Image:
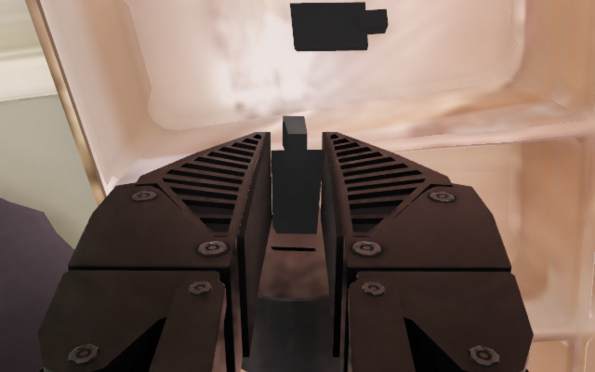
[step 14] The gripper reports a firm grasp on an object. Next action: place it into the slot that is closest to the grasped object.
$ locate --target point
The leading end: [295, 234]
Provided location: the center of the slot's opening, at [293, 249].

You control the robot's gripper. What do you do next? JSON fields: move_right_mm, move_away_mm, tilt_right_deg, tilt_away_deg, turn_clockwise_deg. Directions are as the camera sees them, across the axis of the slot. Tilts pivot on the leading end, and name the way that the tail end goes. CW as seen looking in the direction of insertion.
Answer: {"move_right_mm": -0.5, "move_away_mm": 1.6, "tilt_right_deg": -1, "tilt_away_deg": 13, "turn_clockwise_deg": 0}
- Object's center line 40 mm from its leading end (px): [296, 123]
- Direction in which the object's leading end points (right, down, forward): [-0.01, 0.80, 0.60]
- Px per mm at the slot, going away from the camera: 1.6
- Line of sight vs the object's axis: 47 degrees
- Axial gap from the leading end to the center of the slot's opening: 6 mm
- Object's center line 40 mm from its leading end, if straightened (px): [294, 109]
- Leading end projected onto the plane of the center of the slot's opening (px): [295, 251]
